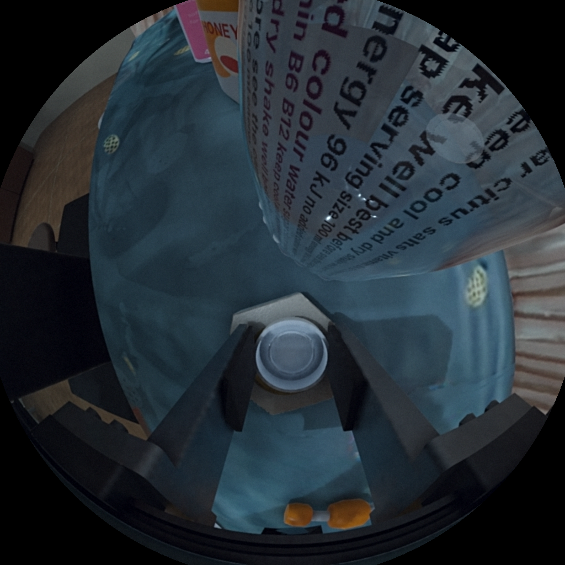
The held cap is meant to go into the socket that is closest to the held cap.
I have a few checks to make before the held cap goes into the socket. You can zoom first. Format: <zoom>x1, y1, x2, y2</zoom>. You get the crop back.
<zoom>190, 240, 350, 400</zoom>
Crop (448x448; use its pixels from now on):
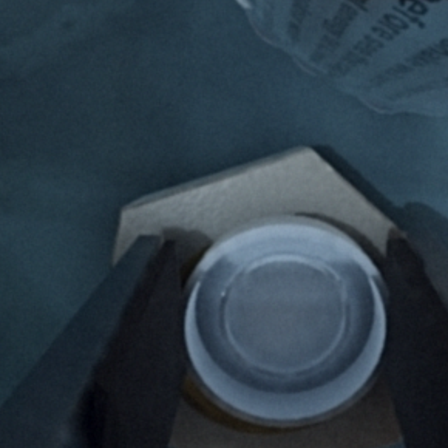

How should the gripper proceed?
Move the held cap 3.3 mm left and 5.5 mm to the far side. Then slide it straight in.

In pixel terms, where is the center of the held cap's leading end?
[284, 309]

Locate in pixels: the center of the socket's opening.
[267, 338]

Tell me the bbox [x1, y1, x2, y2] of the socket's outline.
[165, 239, 369, 427]

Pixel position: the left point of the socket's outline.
[165, 342]

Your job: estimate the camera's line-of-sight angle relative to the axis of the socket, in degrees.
20

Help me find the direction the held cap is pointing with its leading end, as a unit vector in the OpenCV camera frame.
[0.03, 0.04, 1.00]

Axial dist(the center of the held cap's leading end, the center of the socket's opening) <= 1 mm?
yes

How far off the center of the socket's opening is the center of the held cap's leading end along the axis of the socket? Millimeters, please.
0.6 mm

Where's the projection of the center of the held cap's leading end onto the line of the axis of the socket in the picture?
[267, 340]

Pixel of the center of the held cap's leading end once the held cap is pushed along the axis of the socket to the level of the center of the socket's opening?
[284, 308]
